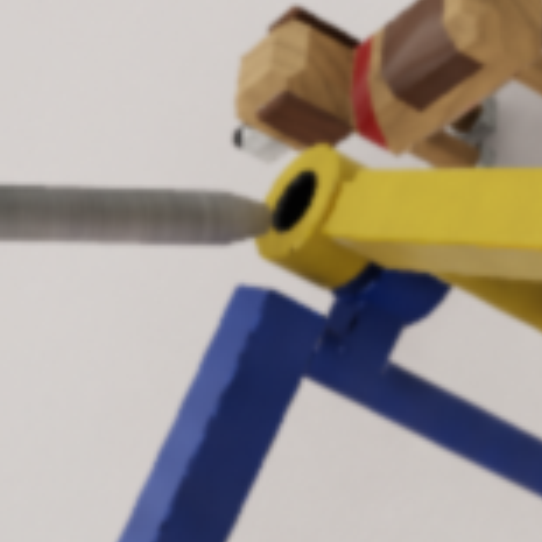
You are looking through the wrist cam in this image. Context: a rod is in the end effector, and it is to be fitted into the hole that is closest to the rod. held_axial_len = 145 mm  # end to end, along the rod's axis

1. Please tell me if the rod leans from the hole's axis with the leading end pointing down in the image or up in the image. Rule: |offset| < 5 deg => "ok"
up

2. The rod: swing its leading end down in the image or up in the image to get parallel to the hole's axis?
down

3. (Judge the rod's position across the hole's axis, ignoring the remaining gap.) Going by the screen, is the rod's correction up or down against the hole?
The correction is up on the screen.

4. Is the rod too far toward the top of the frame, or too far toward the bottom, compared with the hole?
Too far toward the bottom

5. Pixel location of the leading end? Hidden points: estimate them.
(265, 219)

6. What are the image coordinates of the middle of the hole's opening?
(294, 201)

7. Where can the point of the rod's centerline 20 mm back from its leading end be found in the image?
(91, 215)

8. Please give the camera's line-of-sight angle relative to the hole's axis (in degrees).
64

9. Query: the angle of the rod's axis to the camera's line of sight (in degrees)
63

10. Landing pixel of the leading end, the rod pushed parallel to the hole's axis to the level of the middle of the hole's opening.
(282, 228)

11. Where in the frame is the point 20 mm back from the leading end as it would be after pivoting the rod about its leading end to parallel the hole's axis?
(111, 138)
